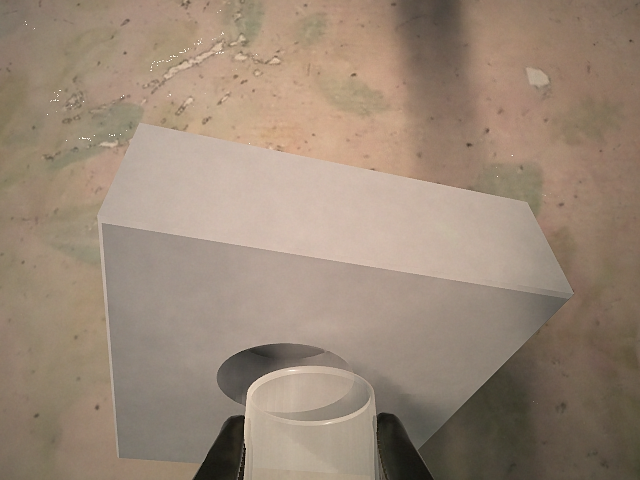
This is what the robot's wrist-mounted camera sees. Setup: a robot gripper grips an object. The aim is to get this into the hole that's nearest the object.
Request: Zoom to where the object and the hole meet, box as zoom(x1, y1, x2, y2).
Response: zoom(150, 130, 500, 480)
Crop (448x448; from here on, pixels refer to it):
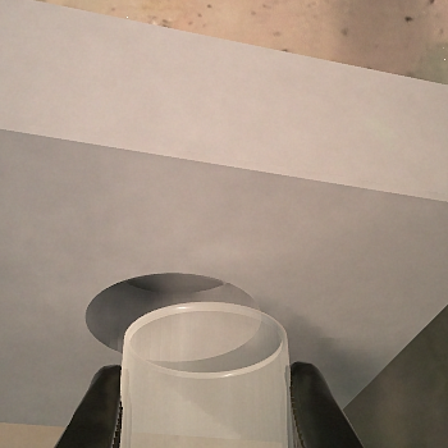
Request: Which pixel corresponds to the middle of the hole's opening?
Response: [173, 321]
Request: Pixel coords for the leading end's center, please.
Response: [205, 341]
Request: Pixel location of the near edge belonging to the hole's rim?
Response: [172, 272]
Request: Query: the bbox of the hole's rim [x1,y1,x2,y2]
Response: [85, 273, 261, 361]
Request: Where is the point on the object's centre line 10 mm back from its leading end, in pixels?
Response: [205, 406]
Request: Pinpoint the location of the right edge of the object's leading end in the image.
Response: [286, 341]
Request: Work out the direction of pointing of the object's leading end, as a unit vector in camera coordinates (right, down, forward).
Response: [-0.01, -0.73, 0.69]
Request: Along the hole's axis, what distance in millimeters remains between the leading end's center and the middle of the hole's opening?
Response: 3.7 mm
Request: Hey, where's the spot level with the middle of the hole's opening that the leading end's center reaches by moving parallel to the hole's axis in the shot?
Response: [205, 319]
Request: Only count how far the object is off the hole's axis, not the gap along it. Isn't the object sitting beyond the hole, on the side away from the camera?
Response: No
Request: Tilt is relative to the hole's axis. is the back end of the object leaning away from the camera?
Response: yes
